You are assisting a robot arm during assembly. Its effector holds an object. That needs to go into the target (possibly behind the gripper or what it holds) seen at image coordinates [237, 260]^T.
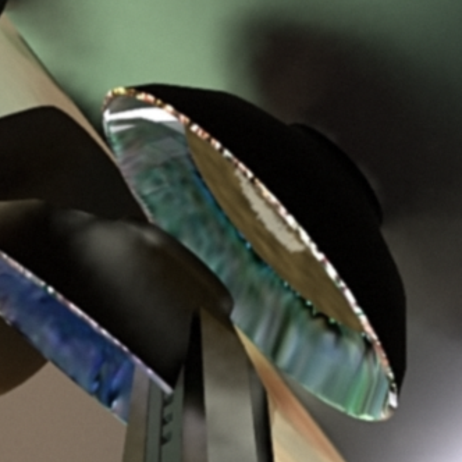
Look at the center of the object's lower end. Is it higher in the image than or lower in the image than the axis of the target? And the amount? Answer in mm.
7.4 mm higher
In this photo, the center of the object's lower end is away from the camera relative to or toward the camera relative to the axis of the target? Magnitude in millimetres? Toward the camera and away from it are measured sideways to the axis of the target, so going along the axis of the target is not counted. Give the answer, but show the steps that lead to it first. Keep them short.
Leading end at (178, 263), target at (237, 260)
Gap along the axis ≈ 9.0 mm
Pushed straight in, it lands at (210, 235)
Its miss has a component of 4.6 px away from the camera
Scale that way ≈ 1.25 px/mm
Offset = 4.6 / 1.25 = 3.7 mm
=> 3.7 mm away
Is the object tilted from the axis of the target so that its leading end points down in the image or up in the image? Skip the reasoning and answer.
Up
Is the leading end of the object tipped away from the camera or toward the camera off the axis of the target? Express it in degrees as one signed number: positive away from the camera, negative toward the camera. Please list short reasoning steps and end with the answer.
If it were straight, the object would be seen about 78° from end-on
It's seen about 76° from end-on
Its back end leans 78 - 76 = 2° toward the camera, so its leading end points away from the camera
=> 2
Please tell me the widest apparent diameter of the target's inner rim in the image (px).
408
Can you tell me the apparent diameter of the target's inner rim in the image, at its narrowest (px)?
105
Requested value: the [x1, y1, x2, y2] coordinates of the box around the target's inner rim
[107, 98, 386, 413]
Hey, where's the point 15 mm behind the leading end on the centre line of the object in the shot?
(131, 319)
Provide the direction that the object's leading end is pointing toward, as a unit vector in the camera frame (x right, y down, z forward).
[0.61, -0.72, 0.32]
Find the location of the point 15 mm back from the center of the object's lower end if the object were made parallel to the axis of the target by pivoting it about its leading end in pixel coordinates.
(121, 310)
